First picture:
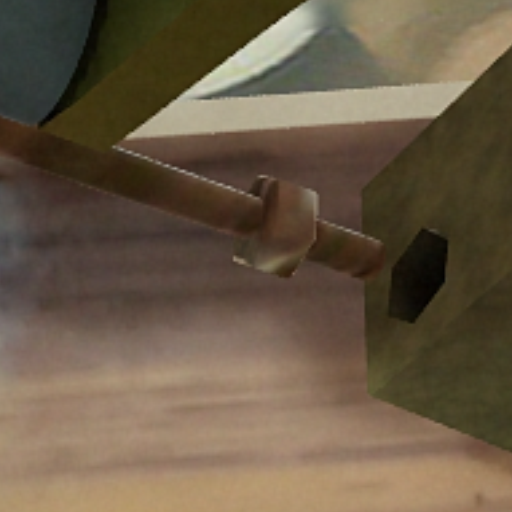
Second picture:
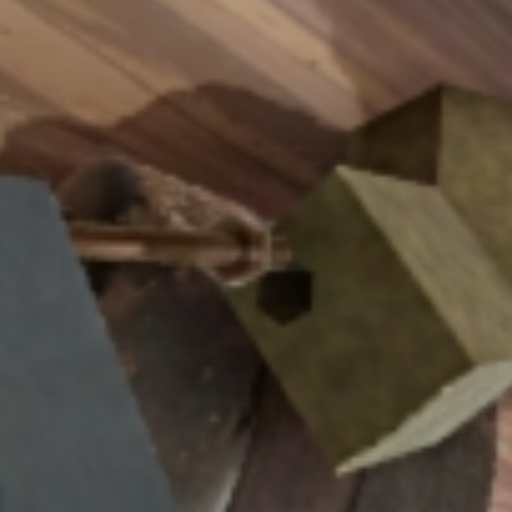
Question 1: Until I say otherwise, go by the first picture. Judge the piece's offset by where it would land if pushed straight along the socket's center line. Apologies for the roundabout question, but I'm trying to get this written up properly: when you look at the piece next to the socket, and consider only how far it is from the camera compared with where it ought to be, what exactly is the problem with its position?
It's too far from the camera

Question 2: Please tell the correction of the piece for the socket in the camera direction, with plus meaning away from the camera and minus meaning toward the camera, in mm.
-6 mm

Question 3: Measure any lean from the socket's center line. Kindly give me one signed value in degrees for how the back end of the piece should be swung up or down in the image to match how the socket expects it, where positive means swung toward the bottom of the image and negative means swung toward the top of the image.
-4°
